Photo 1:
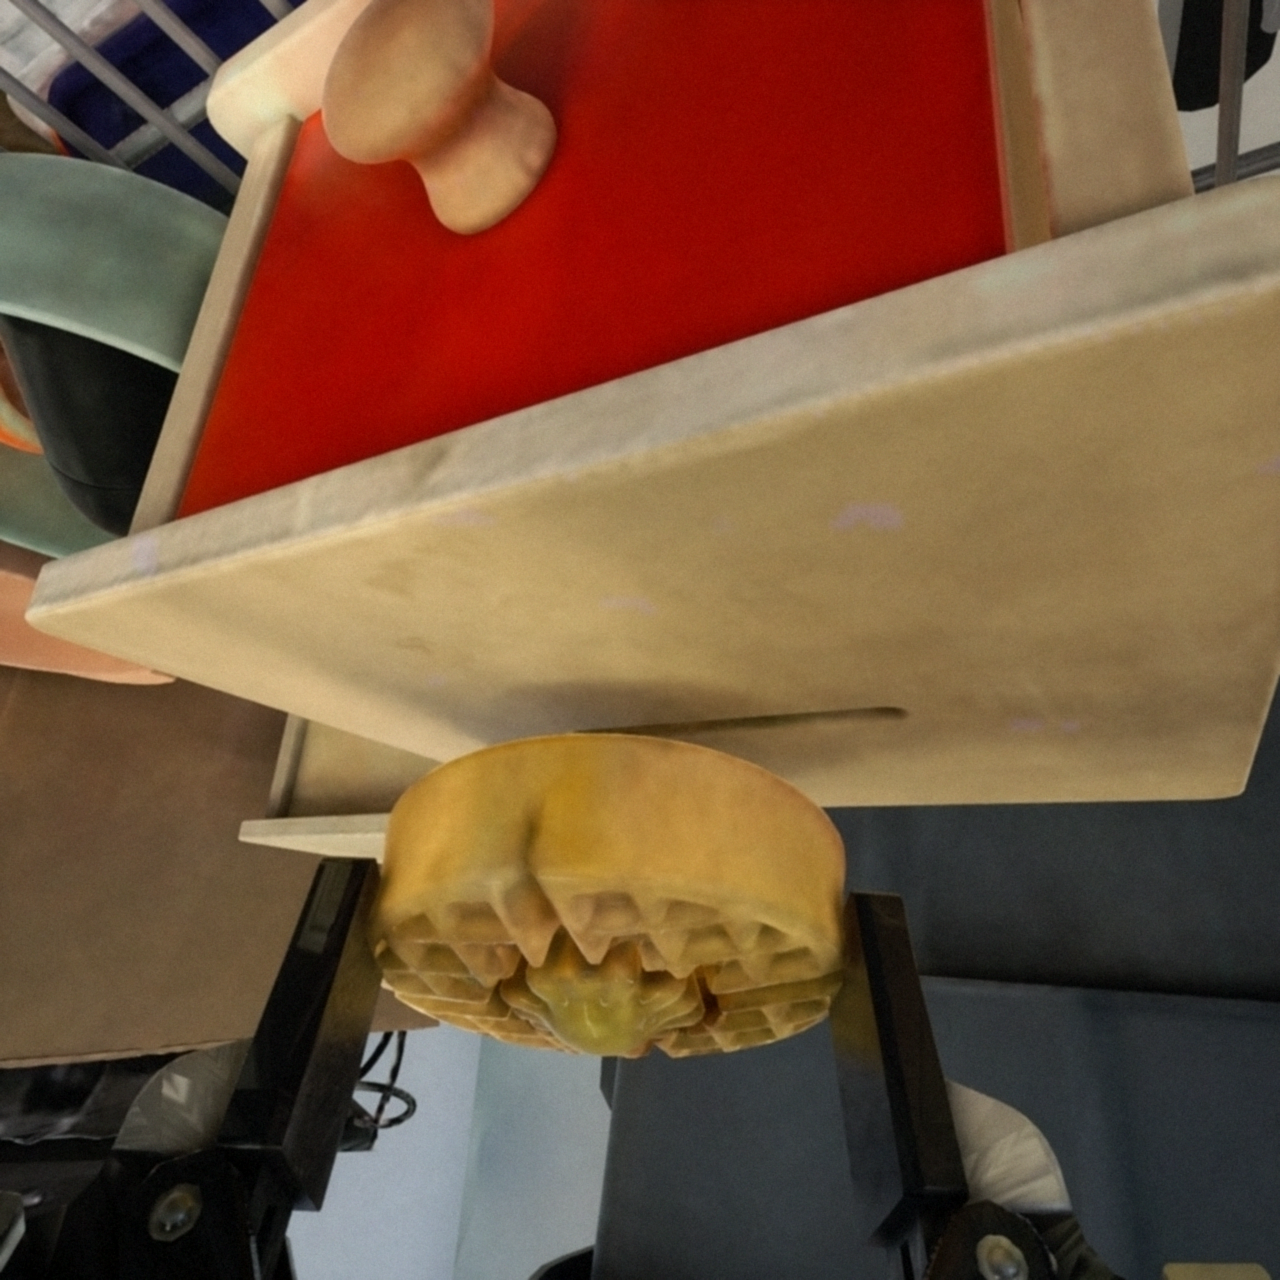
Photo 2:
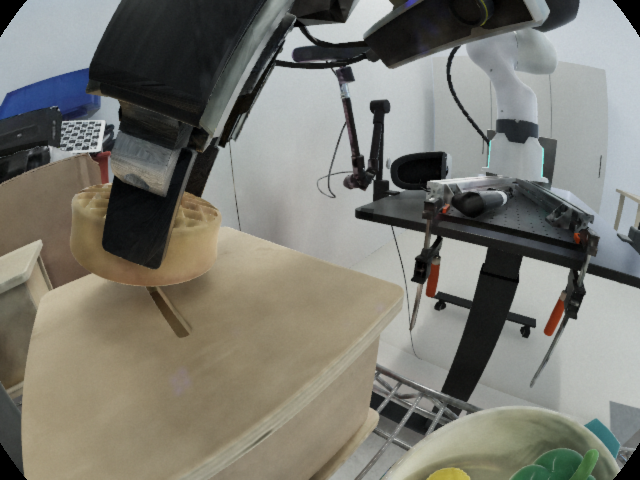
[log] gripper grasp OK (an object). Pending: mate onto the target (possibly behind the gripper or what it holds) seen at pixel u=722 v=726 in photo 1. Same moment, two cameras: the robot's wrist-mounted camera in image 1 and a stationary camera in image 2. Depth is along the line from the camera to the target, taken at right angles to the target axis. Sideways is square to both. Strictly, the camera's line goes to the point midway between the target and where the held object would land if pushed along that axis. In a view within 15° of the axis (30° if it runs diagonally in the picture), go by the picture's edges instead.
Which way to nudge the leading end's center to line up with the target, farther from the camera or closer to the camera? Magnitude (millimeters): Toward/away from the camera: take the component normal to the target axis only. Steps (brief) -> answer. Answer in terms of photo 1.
Photo 1: leading end at (615, 852), target at (722, 726)
Photo 2: leading end at (143, 246), target at (163, 300)
Let g be the gap along the axis, d the offset away from photo 1's camera, and s the offset to the right in photo 1
s ≈ -16.3 mm
In photo 1 it looks 21.6 mm out along the axis: 0.96 g + 0.26 d + 0.02 s = 21.6
In photo 2 it looks -1.2 mm across the axis (right is positive): -0.93 d - 0.37 s = -1.2
Solving: g = 20.7 mm, d = 7.8 mm
So: 7.8 mm closer

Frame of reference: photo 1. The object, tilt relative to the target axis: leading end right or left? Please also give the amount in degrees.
1 deg left

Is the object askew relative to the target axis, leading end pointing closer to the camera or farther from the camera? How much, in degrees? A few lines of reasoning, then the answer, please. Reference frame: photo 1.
If it were straight, the object would be seen about 83° from end-on
It's seen about 63° from end-on
Its back end leans 83 - 63 = 20° closer to the camera, so its leading end points farther from the camera
So: 20 deg farther
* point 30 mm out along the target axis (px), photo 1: (715, 917)
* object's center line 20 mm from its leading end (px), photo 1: (605, 974)
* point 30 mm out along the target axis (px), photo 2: (143, 236)
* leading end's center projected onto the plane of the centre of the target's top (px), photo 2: (155, 284)
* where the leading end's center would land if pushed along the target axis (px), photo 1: (625, 732)
